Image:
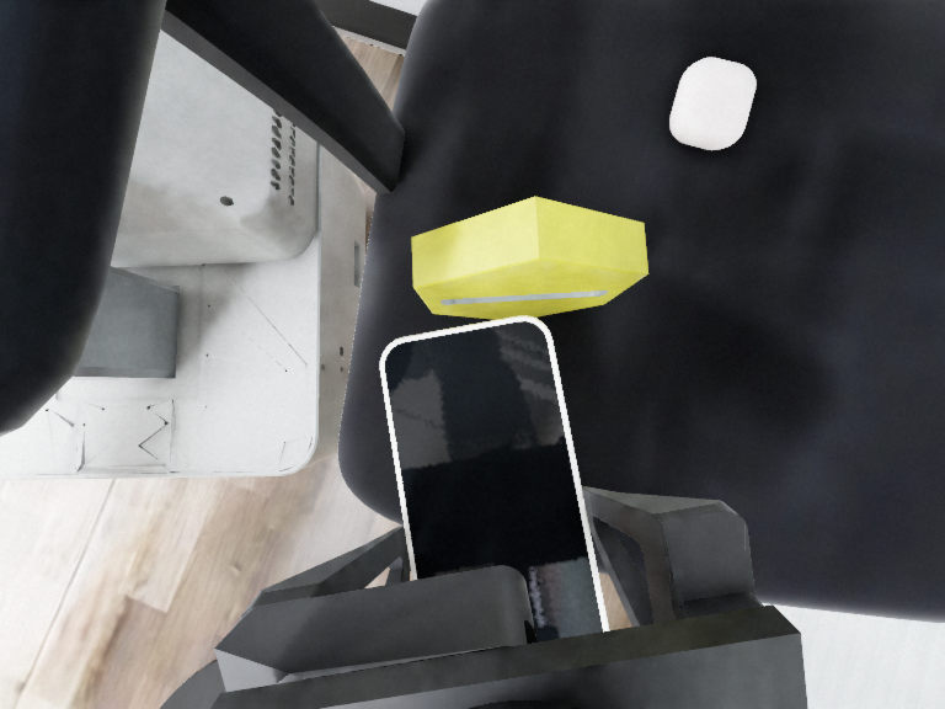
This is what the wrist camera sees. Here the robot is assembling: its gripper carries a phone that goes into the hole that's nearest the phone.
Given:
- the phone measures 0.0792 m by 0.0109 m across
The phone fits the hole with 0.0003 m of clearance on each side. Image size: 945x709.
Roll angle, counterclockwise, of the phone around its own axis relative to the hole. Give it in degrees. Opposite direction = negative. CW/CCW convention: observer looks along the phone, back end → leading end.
0.9

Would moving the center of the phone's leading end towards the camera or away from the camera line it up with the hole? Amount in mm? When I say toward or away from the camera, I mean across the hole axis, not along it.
Hard to tell from this view: somewhere between 25.0 mm away and 37.0 mm away. I'd look again from closer, or from another side.

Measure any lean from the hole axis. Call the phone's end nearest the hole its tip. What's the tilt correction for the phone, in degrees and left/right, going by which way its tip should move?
7.2° right

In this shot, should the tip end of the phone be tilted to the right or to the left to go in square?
It should be tilted to the right.

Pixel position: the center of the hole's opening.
(523, 297)

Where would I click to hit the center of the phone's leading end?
(460, 327)

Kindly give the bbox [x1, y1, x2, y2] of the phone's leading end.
[391, 313, 529, 339]

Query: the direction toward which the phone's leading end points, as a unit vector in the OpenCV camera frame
[-0.17, -0.98, 0.08]

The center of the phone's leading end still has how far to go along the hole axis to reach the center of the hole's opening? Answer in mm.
18.3 mm

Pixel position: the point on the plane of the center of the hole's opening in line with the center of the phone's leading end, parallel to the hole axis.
(459, 288)

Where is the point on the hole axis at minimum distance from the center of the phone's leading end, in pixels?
(525, 331)
